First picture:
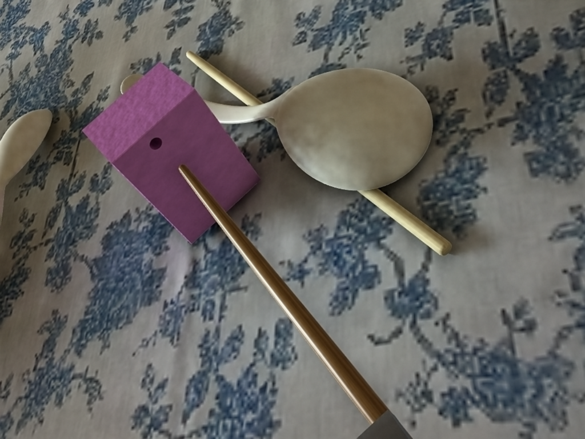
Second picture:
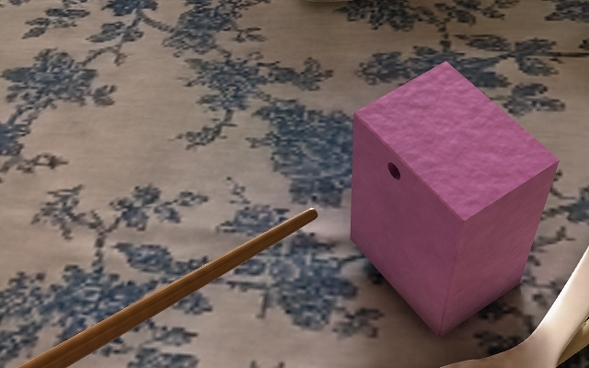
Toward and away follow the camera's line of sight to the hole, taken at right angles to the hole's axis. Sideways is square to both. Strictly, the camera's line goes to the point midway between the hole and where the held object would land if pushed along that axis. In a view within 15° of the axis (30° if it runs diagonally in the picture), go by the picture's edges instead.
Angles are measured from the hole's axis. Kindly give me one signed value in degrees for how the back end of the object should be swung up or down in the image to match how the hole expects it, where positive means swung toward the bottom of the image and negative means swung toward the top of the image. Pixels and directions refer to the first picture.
-5°

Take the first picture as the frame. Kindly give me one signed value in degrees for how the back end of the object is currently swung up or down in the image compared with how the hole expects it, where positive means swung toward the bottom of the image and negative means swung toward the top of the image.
+5°

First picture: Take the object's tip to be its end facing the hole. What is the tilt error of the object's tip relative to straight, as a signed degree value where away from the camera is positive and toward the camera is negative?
-6°

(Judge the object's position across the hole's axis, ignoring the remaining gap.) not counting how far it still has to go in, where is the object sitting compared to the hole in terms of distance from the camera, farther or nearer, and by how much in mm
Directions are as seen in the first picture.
nearer, 3.0 mm
